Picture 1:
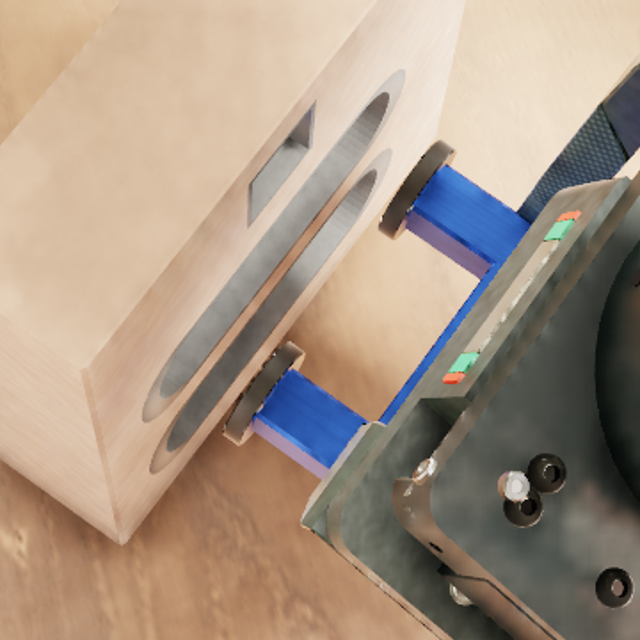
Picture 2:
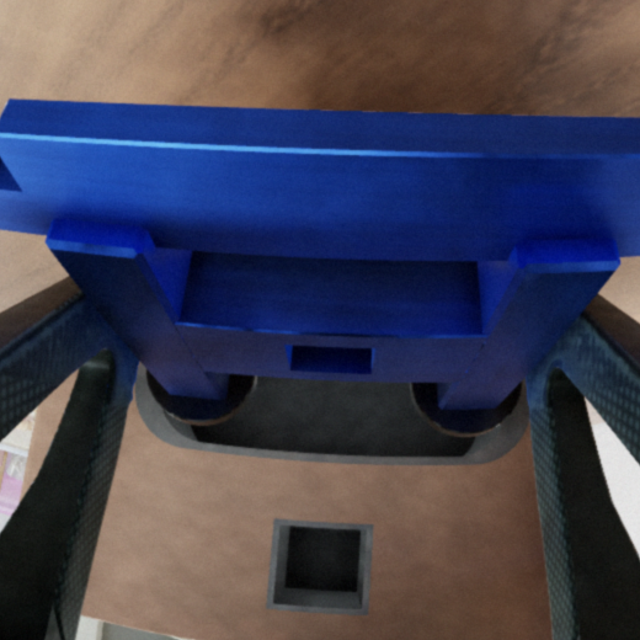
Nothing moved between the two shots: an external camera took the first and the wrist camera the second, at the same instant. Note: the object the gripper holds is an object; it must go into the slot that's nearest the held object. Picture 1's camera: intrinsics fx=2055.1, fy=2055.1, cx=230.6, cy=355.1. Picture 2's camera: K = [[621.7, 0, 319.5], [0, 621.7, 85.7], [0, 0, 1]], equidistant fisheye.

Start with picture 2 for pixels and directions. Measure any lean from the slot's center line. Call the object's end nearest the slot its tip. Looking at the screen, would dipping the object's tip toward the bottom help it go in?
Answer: No
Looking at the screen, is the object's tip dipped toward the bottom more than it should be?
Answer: Yes
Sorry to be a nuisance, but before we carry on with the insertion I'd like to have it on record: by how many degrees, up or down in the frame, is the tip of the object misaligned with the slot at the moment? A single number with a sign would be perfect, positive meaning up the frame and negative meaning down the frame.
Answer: -4°
